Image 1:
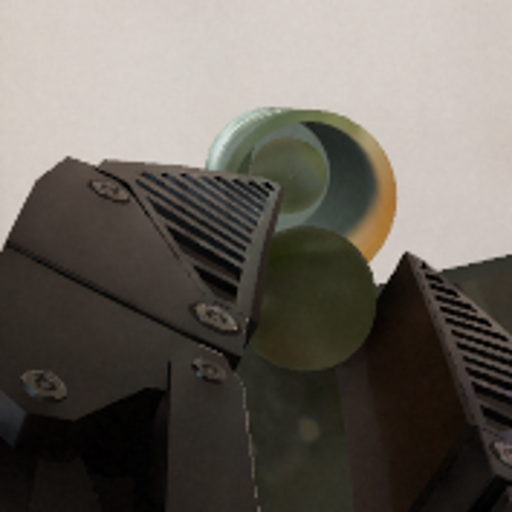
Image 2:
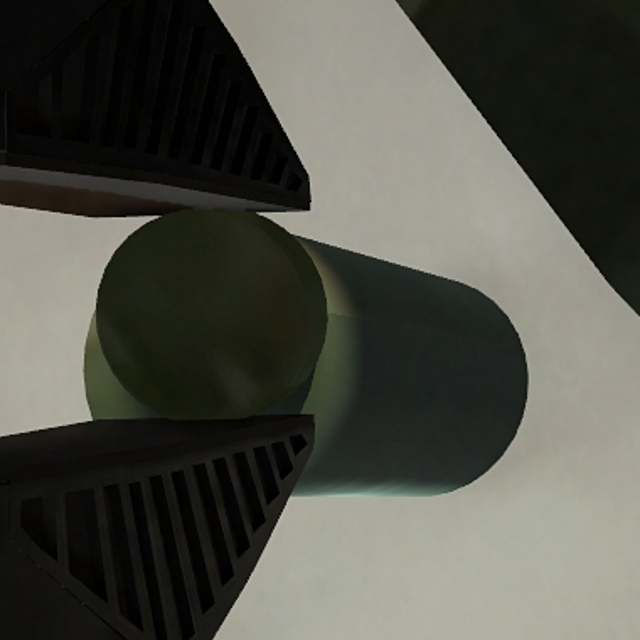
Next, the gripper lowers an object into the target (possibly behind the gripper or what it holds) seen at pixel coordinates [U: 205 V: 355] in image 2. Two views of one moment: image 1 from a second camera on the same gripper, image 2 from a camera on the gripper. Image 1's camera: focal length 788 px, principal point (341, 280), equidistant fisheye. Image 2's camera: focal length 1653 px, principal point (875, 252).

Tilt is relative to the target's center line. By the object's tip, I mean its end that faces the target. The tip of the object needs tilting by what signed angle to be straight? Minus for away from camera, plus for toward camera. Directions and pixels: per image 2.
+10.3°

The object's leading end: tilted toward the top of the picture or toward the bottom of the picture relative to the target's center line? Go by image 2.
up

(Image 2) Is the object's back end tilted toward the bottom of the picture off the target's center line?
yes

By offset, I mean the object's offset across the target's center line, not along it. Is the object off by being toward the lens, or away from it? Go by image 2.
Toward the lens, 14 mm.

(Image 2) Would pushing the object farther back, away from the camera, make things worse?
No
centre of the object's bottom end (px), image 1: (307, 294)
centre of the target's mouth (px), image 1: (310, 200)
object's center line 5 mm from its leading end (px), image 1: (304, 301)
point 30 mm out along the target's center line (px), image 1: (341, 222)
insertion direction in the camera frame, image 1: [-0.21, -0.22, 0.95]
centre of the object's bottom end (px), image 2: (225, 311)
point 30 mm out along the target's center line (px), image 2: (56, 334)
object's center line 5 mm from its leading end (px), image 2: (206, 316)
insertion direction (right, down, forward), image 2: [0.20, 0.14, 0.97]
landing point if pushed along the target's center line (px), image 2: (309, 327)
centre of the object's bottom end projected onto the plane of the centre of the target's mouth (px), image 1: (290, 272)
